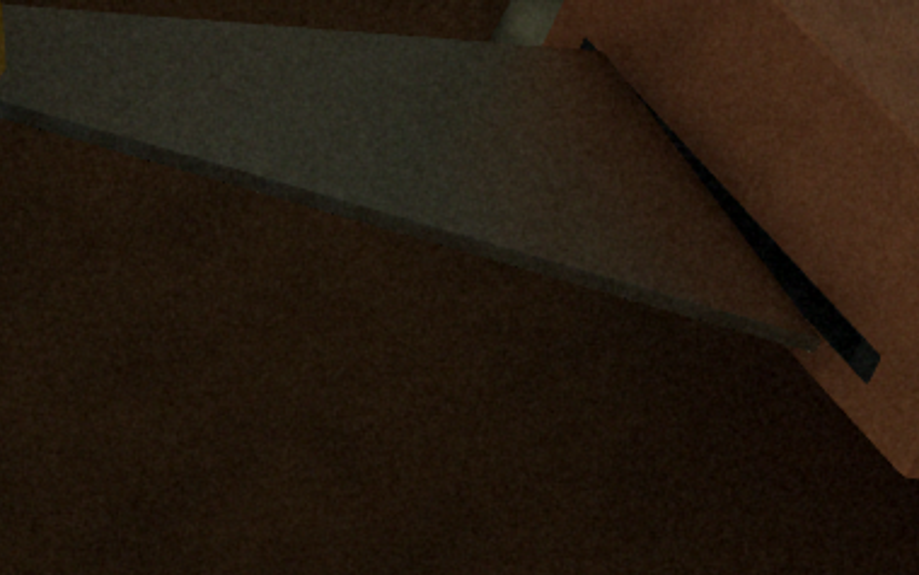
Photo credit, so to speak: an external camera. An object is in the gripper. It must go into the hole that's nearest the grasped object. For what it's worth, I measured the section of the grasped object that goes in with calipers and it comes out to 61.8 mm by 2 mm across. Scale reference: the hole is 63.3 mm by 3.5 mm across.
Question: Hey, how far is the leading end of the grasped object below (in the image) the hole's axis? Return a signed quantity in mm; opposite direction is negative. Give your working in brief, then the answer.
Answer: Leading end at [707, 196], hole at [719, 203]
Gap along the axis ≈ 2.0 mm
Pushed straight in, it lands at [720, 198]
Its miss has a component of 4.6 px up in the image
Scale that way ≈ 8.34 px/mm
Offset = 4.6 / 8.34 = 0.6 mm
=> -0.6
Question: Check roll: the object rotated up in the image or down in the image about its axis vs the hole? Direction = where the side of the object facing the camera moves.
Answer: Down
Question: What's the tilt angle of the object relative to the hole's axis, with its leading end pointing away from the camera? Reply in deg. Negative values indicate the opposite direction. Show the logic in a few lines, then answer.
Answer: If it were straight, the object would be seen about 50° from end-on
It's seen about 54° from end-on
Its tail end leans 54 - 50 = 4° away from the camera, so its leading end points towards the camera
=> -4
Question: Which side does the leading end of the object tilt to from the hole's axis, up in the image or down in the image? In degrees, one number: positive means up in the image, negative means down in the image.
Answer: -1
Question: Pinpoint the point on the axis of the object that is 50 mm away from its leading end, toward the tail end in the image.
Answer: [356, 130]
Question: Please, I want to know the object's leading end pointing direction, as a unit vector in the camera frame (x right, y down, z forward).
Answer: [0.81, 0.12, 0.57]
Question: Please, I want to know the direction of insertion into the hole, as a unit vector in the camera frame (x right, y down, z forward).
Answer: [0.78, 0.10, 0.62]
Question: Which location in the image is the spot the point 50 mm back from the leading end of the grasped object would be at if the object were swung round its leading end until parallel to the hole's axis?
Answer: [370, 142]
